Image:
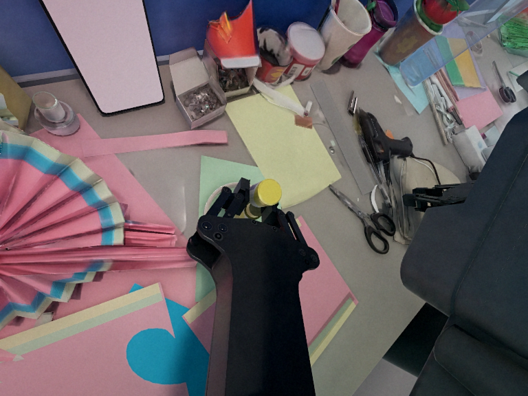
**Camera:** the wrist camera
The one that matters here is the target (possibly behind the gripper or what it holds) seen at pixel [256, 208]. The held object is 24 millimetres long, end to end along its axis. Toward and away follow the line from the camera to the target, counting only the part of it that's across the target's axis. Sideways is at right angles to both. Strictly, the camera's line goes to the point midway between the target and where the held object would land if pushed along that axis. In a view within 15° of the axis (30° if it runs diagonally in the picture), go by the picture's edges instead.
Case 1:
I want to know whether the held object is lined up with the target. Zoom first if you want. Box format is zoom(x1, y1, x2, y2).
zoom(190, 150, 290, 250)
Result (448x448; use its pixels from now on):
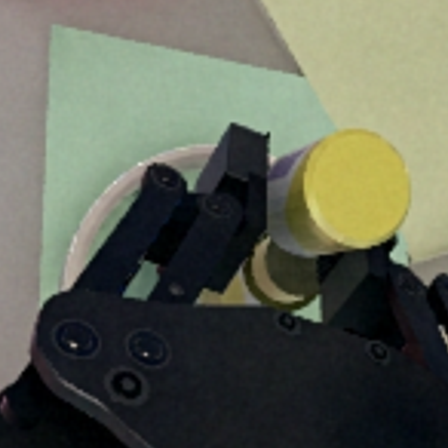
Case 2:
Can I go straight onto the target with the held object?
No. Tilt the held object's back end 6° up in the image, pivoting on its leading end. Move the held object 0.0098 m down in the image and 0.0050 m farther from the camera. Then slide it straight on.
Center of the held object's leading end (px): [307, 203]
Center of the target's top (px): [299, 261]
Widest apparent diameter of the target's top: 73 px
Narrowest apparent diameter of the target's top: 67 px
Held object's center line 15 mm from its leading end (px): [339, 193]
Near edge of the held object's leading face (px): [262, 226]
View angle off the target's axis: 22°
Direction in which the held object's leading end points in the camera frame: [-0.42, 0.11, 0.90]
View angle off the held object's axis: 24°
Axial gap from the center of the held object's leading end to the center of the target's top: 0.0301 m
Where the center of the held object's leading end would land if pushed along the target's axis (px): [259, 232]
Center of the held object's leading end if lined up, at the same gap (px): [351, 236]
